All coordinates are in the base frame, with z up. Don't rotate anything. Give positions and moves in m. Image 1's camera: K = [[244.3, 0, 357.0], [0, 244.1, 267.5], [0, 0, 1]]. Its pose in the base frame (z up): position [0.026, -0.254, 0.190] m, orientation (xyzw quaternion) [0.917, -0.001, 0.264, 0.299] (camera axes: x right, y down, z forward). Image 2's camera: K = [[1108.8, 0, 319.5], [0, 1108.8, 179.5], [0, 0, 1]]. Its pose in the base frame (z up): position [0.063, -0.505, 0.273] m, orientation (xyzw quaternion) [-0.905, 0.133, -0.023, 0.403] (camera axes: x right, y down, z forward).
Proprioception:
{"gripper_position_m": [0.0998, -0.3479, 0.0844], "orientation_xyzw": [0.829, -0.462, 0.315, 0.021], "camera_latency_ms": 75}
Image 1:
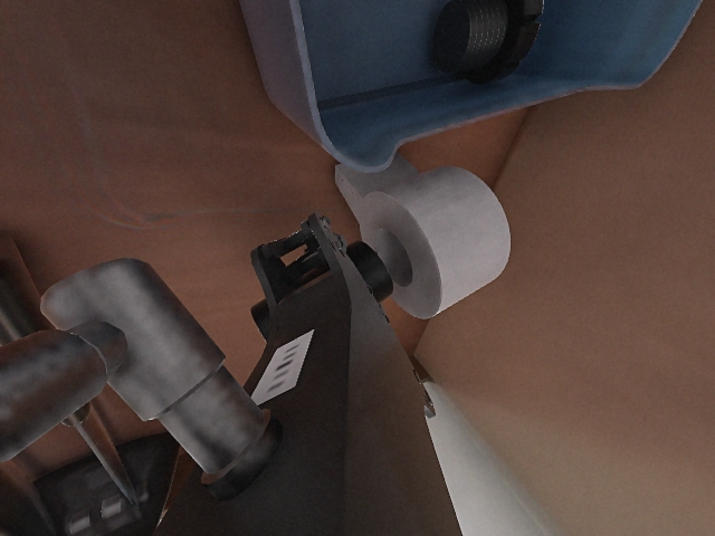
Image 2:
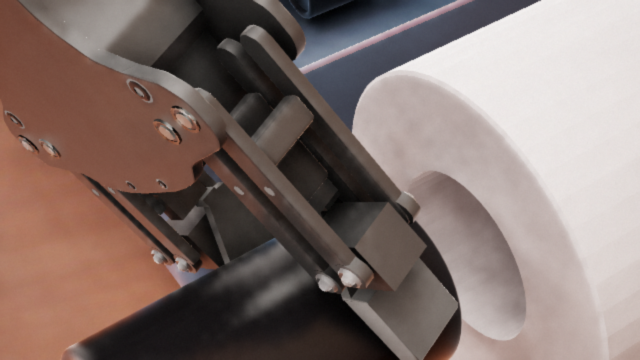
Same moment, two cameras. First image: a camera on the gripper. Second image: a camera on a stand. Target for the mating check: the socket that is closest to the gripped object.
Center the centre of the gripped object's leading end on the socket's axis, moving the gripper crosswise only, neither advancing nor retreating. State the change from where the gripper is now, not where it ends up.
[0.0006, -0.0020, -0.0020]
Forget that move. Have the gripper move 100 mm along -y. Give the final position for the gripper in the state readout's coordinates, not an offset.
[0.0998, -0.4479, 0.0844]
